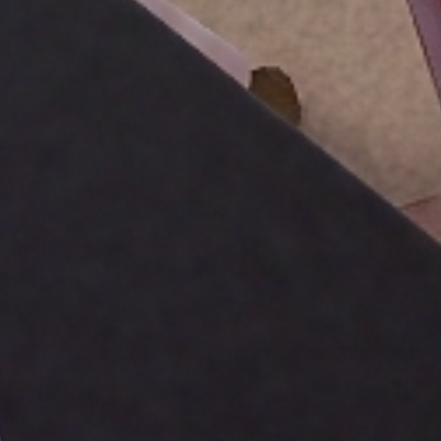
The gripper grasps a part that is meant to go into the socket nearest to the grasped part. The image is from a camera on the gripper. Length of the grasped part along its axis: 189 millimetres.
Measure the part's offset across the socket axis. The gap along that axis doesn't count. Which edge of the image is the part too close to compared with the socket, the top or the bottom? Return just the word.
bottom
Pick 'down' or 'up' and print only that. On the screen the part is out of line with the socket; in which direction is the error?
down
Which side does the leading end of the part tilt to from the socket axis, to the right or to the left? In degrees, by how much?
Unclear from this view: probably between 19 degrees left and 31 degrees right. A closer look or another angle would help.
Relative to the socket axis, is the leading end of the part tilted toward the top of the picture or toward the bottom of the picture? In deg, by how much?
Unclear from this view: somewhere between 42 degrees up and 8 degrees down. I'd look again from closer, or from another side.
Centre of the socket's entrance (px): (259,108)
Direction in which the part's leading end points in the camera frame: [0.35, 0.21, 0.91]
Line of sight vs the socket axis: 20 degrees
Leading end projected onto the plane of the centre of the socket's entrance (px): (292,134)
